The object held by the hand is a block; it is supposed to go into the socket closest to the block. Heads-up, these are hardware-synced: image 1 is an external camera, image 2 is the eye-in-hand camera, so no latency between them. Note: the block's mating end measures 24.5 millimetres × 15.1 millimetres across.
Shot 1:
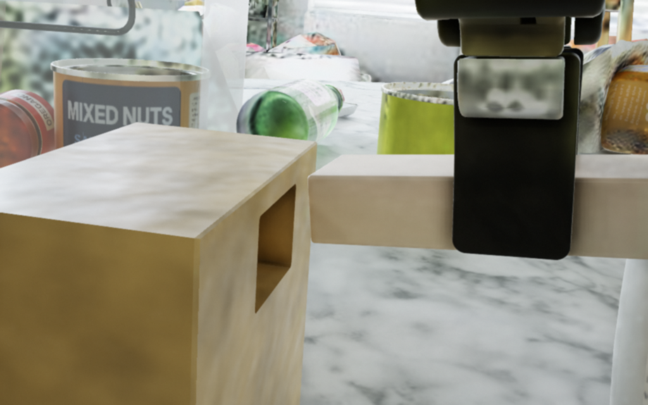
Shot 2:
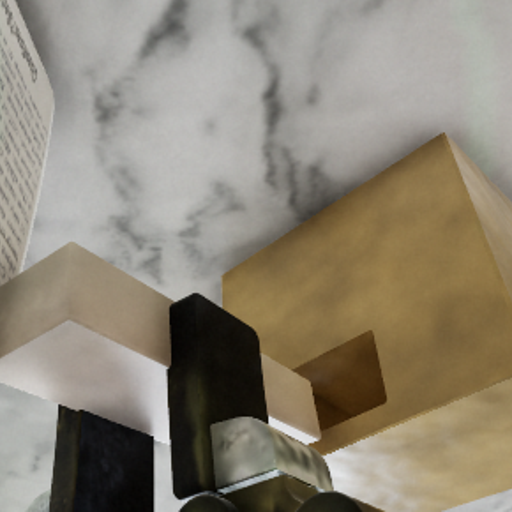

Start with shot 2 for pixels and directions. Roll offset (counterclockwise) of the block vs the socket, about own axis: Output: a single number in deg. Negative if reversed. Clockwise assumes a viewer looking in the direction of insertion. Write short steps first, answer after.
Across its leading end, its midline runs from [269, 397] to [278, 456]
Matched to the socket, that would run from [269, 397] to [278, 456]
So it's rolled about 0°
Answer: 0
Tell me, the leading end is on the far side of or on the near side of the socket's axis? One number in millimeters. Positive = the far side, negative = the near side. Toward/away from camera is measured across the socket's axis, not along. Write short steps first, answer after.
Shot 2: leading end at [273, 426], socket at [329, 387]
Shot 1: leading end at [326, 196], socket at [276, 244]
Let g be the gap along the axis, d the offset away from shot 2's camera, and s the offset downward in shot 2
s ≈ 14.6 mm
In shot 2 it looks 7.0 mm out along the axis: 0.7 g + 0.71 d - 0.04 s = 7.0
In shot 1 it looks 9.4 mm out along the axis: 0.97 g + 0.21 d + 0.09 s = 9.4
Solving: g = 7.7 mm, d = 3.1 mm
Answer: 3.1
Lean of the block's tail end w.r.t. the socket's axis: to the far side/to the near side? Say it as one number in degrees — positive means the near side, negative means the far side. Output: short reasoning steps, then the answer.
Leading end at [273, 426]
50 mm back along its center line: [130, 358]
If it were straight, that would be at [111, 342]
The difference has a component of 21.0 px to the near side
At about 2.48 px/mm, that's 21.0 / 2.48 = 8.5 mm
Its tail end leans asin(8.5 / 50) = 10° that way, so its leading end points to the far side
Answer: 10
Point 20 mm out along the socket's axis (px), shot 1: [370, 256]
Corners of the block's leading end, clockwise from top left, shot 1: [305, 175], [340, 153], [343, 214], [310, 243]
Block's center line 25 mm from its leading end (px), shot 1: [438, 198]
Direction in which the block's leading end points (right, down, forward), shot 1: [-0.95, -0.03, 0.32]
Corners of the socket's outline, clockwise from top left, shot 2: [280, 375], [372, 328], [387, 402], [287, 446]
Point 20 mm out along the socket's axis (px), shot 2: [275, 355]
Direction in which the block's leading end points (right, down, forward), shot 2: [0.62, 0.45, 0.64]
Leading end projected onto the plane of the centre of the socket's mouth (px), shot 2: [294, 436]
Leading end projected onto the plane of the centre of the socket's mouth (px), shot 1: [293, 192]
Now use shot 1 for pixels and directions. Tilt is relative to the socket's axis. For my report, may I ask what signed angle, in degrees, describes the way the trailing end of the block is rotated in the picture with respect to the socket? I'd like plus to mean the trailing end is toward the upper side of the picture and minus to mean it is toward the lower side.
+5°
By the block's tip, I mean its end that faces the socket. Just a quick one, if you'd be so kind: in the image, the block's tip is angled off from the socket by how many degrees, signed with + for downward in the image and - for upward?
+5°
